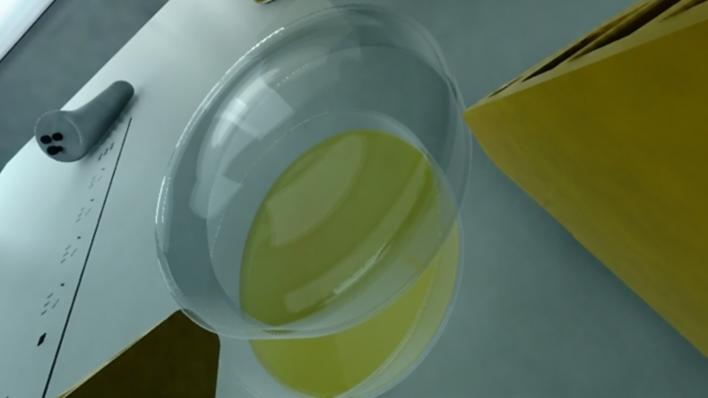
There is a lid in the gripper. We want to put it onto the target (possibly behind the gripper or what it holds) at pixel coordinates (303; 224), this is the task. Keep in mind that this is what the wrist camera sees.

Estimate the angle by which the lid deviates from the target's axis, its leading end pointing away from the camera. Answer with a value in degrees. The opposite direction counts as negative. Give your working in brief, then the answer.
If it were straight, the lid would be seen about 49° from end-on
It's seen about 44° from end-on
Its back end leans 49 - 44 = 5° towards the camera, so its leading end points away from the camera
=> +5
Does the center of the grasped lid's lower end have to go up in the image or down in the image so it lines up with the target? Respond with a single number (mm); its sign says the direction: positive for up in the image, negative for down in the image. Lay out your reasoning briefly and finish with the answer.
Leading end at (314, 160), target at (303, 224)
Gap along the axis ≈ 9.5 mm
Pushed straight on, it lands at (329, 171)
Its miss has a component of 58.6 px up in the image
Scale that way ≈ 2.85 px/mm
Offset = 58.6 / 2.85 = 20.6 mm
=> -20.6
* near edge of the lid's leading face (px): (455, 228)
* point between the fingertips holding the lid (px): (322, 237)
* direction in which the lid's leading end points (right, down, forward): [0.48, 0.46, 0.74]
